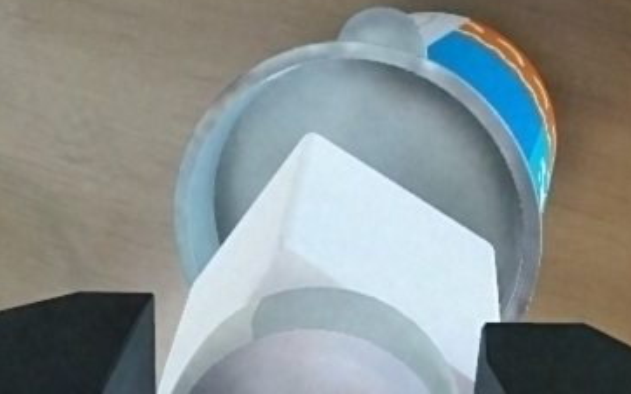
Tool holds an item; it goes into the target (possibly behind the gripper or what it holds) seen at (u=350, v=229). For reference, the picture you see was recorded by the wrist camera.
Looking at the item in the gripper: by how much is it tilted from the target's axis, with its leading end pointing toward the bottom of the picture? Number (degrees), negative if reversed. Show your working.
Leading end at (346, 270)
30 mm back along its center line: (333, 331)
If it were straight, that would be at (285, 350)
The difference has a component of 20.4 px toward the top of the picture
At about 7.57 px/mm, that's 20.4 / 7.57 = 2.7 mm
Its rear end leans asin(2.7 / 30) = 5° that way, so its leading end points toward the bottom of the picture
Final answer: +5
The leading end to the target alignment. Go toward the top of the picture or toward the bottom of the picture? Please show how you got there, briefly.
Leading end at (346, 270), target at (350, 229)
Gap along the axis ≈ 17.2 mm
Pushed straight in, it lands at (372, 237)
Its miss has a component of 7.0 px toward the bottom of the picture
Scale that way ≈ 5.54 px/mm
Offset = 7.0 / 5.54 = 1.3 mm
Final answer: up
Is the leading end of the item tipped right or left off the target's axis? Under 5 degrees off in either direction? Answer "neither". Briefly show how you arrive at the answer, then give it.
Leading end at (346, 270)
30 mm back along its center line: (333, 331)
If it were straight, that would be at (285, 350)
The difference has a component of 46.4 px right
At about 7.6 px/mm, that's 46.4 / 7.6 = 6.1 mm
Its rear end leans asin(6.1 / 30) = 12° that way, so its leading end points left
Final answer: left
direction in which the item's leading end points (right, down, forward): [-0.02, -0.02, 1.00]
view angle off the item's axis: 15 degrees
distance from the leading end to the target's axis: 4.1 mm
